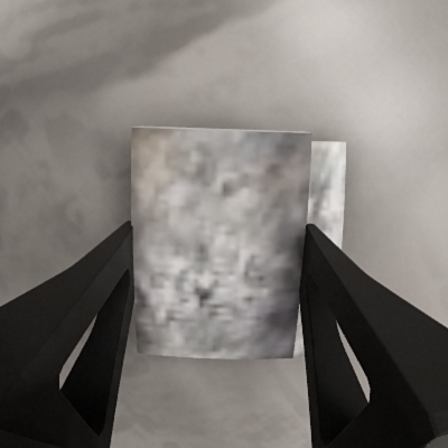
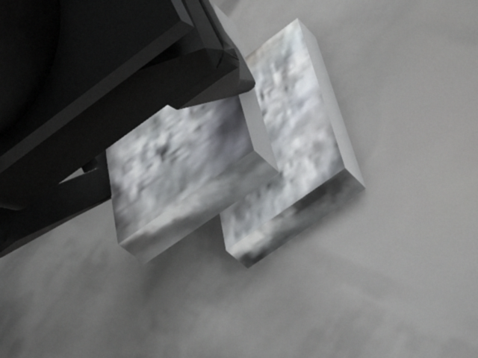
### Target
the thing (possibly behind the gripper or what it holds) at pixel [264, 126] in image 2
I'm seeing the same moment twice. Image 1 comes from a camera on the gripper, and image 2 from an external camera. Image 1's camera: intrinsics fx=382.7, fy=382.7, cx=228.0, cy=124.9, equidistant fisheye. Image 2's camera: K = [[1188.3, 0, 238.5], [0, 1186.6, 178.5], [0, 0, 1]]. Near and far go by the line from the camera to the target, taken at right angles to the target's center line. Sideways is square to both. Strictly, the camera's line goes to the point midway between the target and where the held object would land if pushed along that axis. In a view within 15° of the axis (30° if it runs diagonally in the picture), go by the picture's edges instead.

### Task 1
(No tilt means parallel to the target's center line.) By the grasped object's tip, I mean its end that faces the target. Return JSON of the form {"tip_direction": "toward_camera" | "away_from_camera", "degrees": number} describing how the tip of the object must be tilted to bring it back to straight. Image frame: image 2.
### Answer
{"tip_direction": "toward_camera", "degrees": 5}
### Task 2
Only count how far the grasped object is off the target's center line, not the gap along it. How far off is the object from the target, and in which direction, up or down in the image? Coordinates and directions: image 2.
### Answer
17.8 mm down
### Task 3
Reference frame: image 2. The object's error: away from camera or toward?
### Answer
Away from the camera.
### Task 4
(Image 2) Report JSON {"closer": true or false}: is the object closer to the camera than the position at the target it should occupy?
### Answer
{"closer": false}
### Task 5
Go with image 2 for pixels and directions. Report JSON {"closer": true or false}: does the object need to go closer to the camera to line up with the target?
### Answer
{"closer": true}
